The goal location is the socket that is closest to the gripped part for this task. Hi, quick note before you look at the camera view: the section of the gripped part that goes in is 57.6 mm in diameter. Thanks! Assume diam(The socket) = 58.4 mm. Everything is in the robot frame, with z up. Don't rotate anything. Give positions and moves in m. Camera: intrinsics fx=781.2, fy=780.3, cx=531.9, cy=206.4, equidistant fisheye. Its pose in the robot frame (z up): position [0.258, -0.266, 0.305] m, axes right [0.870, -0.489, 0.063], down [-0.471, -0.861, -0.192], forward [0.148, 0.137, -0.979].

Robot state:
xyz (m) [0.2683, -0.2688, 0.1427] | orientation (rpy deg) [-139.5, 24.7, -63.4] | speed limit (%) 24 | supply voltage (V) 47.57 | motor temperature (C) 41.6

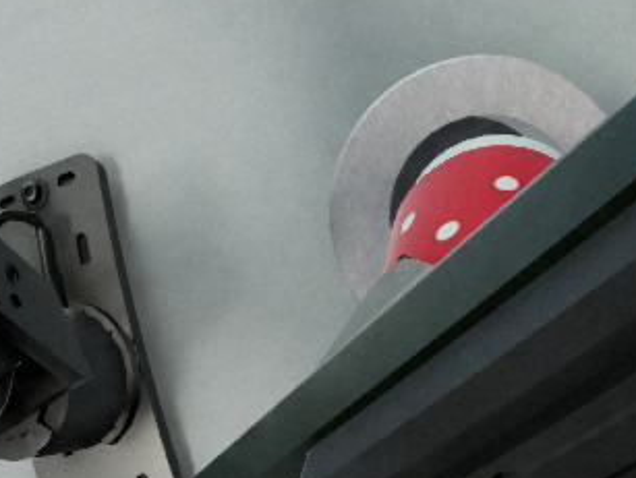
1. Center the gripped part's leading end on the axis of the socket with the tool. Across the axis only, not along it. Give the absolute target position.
[0.2674, -0.2684, 0.1428]
